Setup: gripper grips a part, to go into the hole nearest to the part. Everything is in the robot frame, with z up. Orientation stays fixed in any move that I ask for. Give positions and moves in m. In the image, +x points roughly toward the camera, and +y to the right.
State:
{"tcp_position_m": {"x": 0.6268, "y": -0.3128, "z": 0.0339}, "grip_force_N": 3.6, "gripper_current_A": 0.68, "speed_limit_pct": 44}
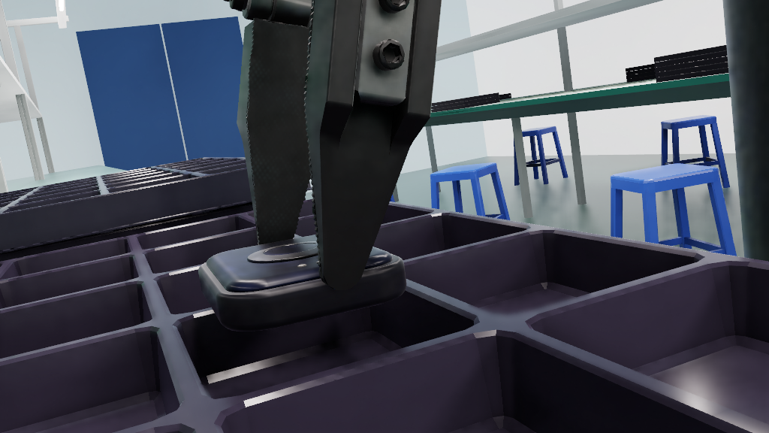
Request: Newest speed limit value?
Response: 44%
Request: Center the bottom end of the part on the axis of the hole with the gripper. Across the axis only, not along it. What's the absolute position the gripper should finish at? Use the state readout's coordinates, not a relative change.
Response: {"x": 0.6244, "y": -0.3117, "z": 0.0339}
